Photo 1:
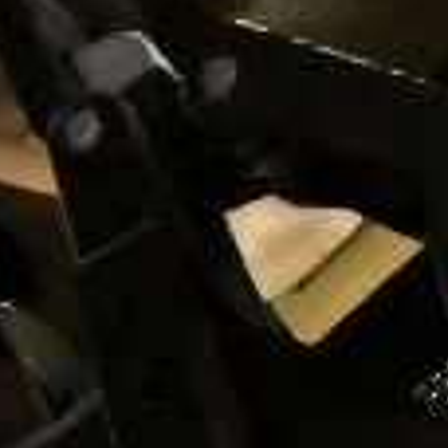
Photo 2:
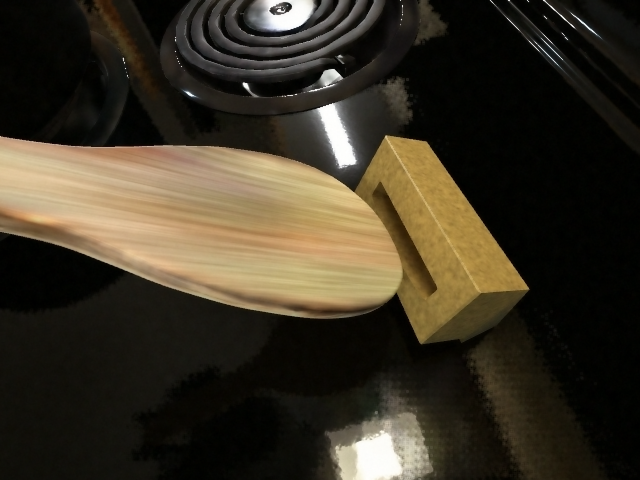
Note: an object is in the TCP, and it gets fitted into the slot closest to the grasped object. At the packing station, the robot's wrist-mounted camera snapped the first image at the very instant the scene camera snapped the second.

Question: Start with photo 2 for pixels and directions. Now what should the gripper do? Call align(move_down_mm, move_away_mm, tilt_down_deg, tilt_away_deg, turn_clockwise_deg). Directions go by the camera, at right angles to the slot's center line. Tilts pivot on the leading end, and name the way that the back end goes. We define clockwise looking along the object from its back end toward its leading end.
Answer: align(-2.6, 4.9, 8, 9, 0)
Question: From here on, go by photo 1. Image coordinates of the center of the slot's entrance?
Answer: (333, 246)
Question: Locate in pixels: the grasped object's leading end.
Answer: (321, 254)
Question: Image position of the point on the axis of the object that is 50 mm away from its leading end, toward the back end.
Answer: (293, 241)
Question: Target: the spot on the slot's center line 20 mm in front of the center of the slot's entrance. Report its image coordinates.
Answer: (317, 234)
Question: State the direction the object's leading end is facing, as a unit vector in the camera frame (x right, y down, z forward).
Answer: [0.20, 0.29, 0.94]
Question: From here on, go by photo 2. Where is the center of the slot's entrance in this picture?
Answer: (398, 238)
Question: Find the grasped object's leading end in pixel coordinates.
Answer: (390, 245)
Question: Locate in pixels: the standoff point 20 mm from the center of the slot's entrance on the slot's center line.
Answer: (352, 237)
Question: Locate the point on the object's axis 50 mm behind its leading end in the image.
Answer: (263, 222)
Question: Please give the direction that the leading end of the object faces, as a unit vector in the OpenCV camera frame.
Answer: [0.82, 0.14, 0.56]
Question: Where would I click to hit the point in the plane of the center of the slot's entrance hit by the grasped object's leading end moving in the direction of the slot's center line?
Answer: (407, 245)
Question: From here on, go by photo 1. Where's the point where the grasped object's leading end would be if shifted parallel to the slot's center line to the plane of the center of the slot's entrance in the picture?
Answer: (326, 258)
